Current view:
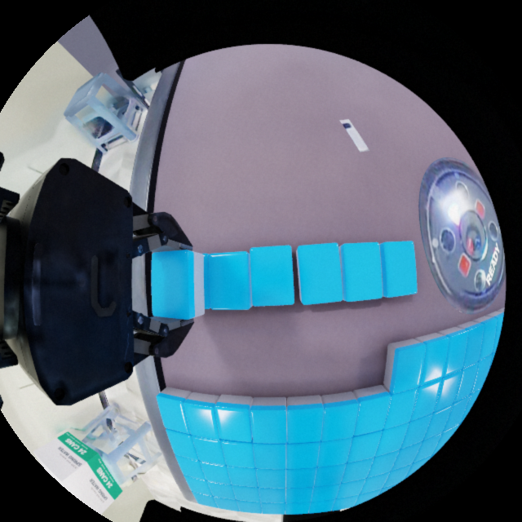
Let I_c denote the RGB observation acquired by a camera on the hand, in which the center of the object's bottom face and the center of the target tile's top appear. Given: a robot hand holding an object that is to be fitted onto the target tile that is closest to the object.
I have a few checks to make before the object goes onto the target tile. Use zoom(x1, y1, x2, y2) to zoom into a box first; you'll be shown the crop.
zoom(120, 220, 240, 340)
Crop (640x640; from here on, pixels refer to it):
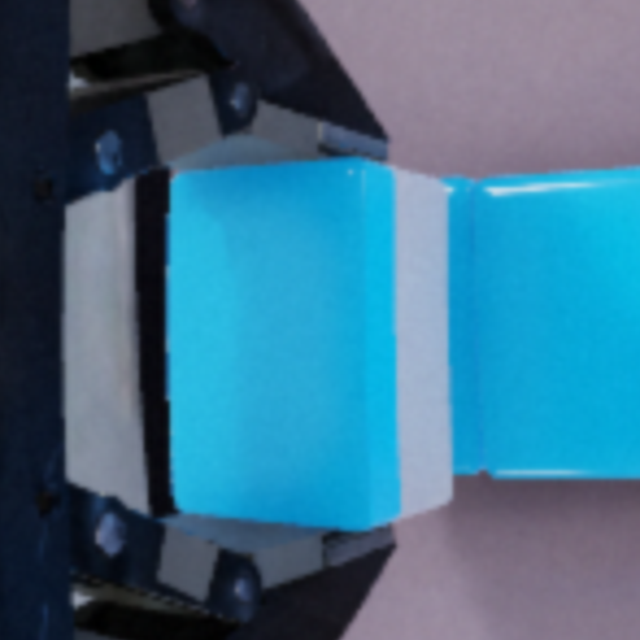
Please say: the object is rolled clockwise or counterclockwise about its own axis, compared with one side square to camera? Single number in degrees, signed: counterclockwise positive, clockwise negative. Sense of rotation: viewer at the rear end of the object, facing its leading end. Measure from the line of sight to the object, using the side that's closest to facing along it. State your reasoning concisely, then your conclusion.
Across its leading end, its midline runs from (353, 184) to (358, 498)
Square to the camera, that would run from (350, 185) to (361, 498)
So it's rolled about 1° clockwise
Final answer: -1
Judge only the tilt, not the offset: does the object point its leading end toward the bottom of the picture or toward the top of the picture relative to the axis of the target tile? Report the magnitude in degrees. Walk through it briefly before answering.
Leading end at (353, 341)
20 mm back along its center line: (283, 343)
If it were straight, that would be at (292, 345)
The difference has a component of 2.7 px toward the top of the picture
At about 6.84 px/mm, that's 2.7 / 6.84 = 0.4 mm
Its rear end leans asin(0.4 / 20) = 1° that way, so its leading end points toward the bottom of the picture
Final answer: 1° down
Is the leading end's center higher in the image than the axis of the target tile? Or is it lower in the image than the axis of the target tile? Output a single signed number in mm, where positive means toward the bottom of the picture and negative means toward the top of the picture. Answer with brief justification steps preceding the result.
Leading end at (353, 341), target tile at (376, 328)
Gap along the axis ≈ 12.7 mm
Pushed straight on, it lands at (387, 339)
Its miss has a component of 12.3 px toward the bottom of the picture
Scale that way ≈ 5.77 px/mm
Offset = 12.3 / 5.77 = 2.1 mm
Final answer: 2.1
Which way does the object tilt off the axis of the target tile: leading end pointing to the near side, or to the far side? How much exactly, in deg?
4° to the near side
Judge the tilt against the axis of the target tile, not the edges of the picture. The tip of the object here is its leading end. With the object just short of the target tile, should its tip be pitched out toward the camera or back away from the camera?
Back away from the camera
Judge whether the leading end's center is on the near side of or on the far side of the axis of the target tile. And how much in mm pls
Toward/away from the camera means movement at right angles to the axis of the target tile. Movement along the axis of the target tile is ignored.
1.9 mm to the near side
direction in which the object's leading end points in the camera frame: [0.19, 0.09, 0.98]
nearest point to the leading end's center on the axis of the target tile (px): (342, 329)
